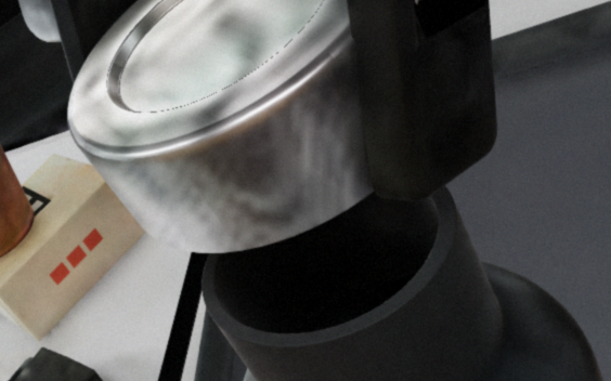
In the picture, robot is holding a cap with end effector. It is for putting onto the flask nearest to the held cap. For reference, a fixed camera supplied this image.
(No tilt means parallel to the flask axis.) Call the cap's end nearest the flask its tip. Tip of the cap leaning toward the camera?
No
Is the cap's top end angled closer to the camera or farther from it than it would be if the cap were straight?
It's angled closer to the camera.
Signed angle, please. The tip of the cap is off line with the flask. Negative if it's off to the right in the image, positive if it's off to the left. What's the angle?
-2°
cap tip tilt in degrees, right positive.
2
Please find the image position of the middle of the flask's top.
(317, 245)
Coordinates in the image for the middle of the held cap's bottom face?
(274, 128)
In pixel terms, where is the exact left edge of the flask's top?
(202, 302)
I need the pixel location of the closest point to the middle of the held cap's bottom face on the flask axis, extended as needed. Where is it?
(256, 137)
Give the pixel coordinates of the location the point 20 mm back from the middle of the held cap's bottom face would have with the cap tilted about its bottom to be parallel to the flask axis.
(224, 36)
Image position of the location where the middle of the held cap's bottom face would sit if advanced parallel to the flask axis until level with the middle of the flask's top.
(334, 238)
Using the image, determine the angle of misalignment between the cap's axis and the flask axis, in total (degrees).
3°
